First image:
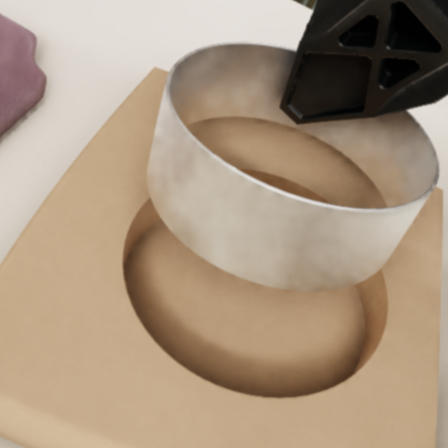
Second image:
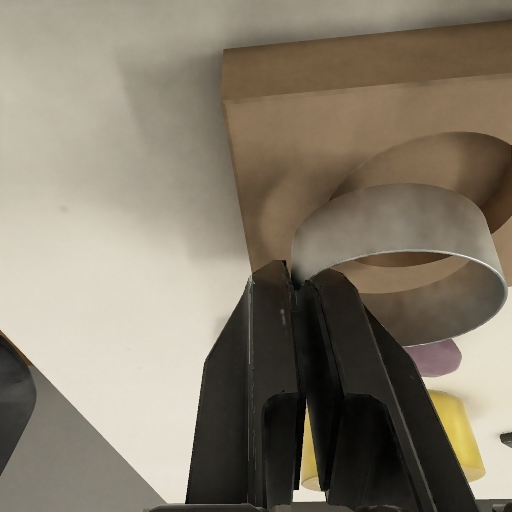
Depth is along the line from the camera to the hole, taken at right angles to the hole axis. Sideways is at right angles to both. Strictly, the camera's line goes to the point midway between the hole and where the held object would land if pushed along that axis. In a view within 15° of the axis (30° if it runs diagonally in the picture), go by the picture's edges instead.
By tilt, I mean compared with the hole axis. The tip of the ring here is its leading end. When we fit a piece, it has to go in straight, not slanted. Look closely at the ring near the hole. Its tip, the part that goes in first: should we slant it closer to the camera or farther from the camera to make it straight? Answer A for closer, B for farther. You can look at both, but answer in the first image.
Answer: B
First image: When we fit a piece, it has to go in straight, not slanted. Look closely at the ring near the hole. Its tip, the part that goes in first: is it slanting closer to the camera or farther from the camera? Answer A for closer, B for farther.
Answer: A
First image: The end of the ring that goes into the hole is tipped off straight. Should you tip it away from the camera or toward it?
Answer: away
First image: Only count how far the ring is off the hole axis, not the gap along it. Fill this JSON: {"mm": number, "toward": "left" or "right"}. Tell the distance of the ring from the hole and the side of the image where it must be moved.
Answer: {"mm": 3.6, "toward": "right"}
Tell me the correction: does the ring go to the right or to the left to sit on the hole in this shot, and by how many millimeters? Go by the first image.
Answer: To the right, 3.6 millimeters
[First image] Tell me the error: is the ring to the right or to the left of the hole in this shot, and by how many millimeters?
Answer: To the left, 3.6 millimeters
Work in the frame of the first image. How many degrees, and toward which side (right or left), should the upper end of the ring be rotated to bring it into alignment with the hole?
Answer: 2° to the right
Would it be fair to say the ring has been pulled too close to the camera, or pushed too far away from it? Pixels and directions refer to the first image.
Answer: pushed
